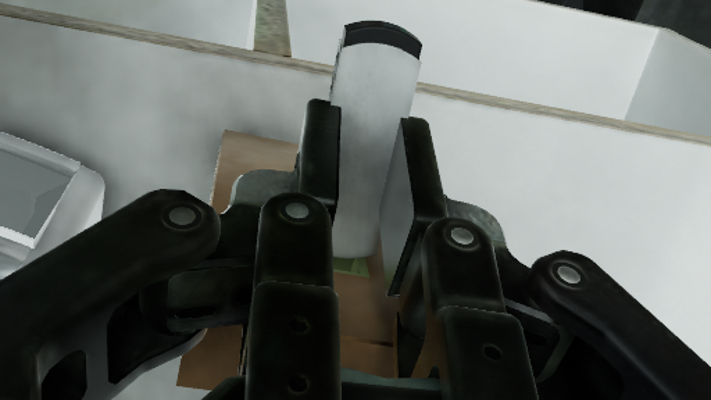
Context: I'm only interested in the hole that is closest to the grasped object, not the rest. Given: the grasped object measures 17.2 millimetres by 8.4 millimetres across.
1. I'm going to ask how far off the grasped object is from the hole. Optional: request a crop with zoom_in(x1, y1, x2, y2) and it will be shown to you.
zoom_in(160, 0, 560, 400)
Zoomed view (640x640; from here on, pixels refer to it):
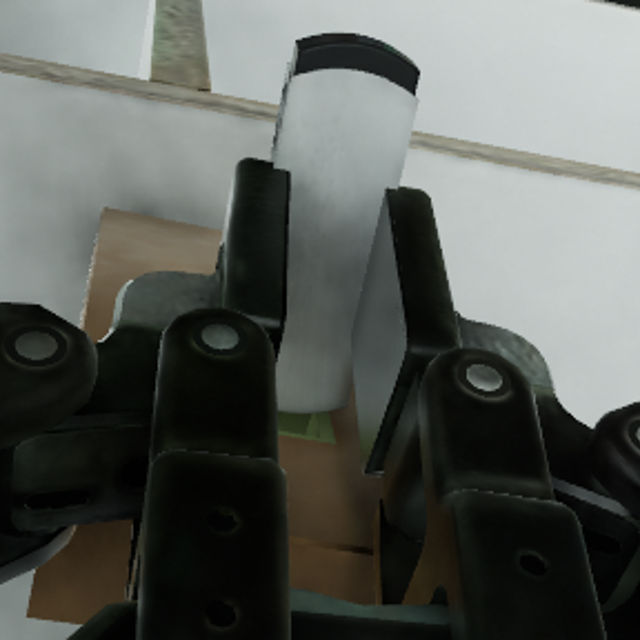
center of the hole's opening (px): [257, 411]
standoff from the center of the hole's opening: 0.4 mm

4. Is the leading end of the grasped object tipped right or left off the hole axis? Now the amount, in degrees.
3° right

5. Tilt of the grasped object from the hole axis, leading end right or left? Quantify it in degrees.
3° right
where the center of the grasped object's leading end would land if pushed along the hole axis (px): [284, 410]
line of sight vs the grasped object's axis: 62°
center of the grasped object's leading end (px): [284, 408]

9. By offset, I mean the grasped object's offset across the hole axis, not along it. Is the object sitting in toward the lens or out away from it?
out
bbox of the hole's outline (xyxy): [196, 385, 320, 437]
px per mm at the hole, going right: 6.7

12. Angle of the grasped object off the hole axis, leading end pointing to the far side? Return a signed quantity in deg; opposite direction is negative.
0

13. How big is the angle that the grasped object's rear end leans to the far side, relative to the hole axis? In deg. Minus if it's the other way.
0
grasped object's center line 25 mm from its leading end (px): [317, 255]
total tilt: 3°
